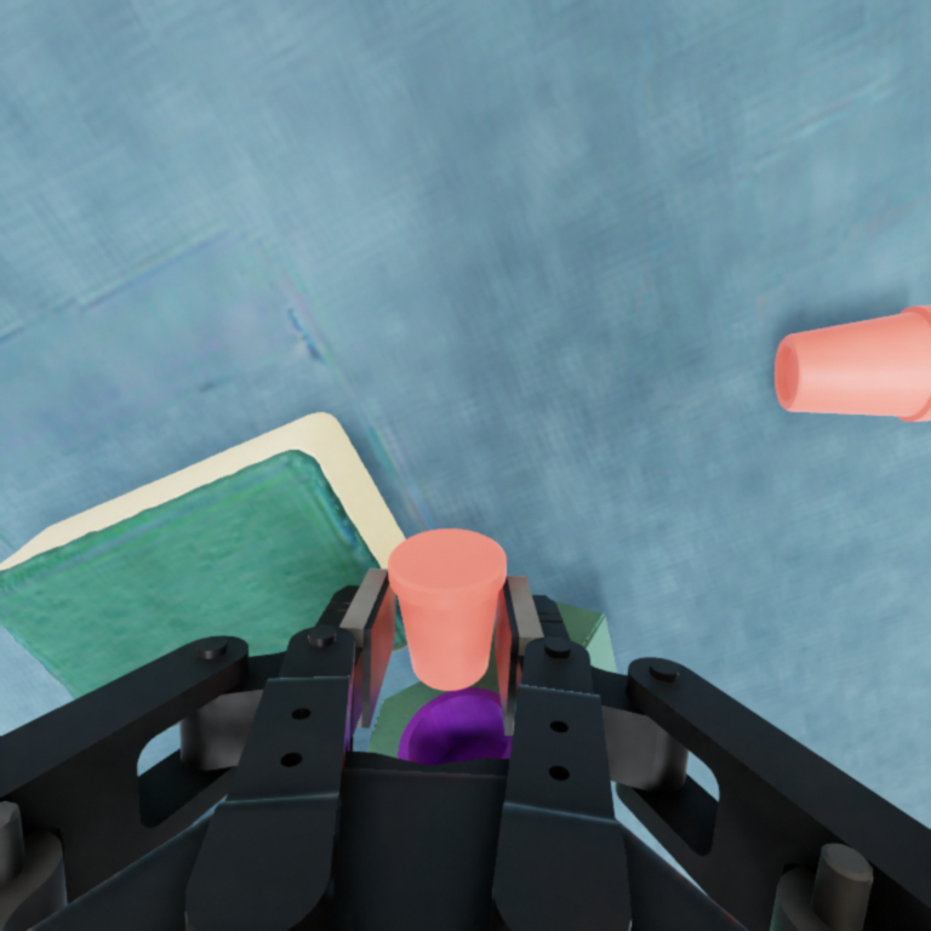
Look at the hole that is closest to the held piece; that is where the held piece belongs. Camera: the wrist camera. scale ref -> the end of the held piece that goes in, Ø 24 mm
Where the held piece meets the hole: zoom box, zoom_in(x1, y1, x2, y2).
zoom_in(320, 550, 670, 900)
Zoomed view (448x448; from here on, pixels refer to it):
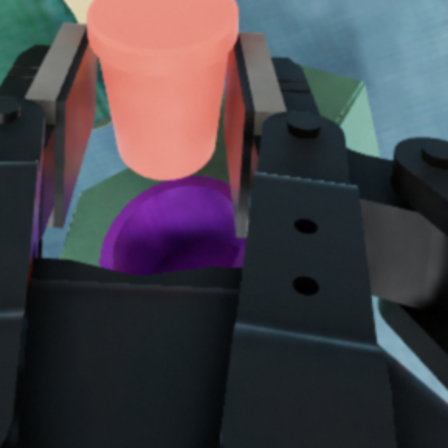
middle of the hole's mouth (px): (176, 240)
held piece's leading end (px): (166, 145)
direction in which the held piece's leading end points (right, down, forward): [0.01, 0.92, 0.40]
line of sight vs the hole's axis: 42.0°
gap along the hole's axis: 14.2 mm
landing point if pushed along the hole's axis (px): (184, 193)
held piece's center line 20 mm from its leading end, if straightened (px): (139, 72)

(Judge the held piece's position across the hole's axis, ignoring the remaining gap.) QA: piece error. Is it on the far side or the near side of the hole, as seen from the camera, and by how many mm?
Far side, 10.7 mm

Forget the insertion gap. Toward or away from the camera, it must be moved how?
Toward the camera

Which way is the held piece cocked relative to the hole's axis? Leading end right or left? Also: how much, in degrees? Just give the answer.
left, 14.3°

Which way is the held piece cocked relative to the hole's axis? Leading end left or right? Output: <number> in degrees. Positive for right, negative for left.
-14.3
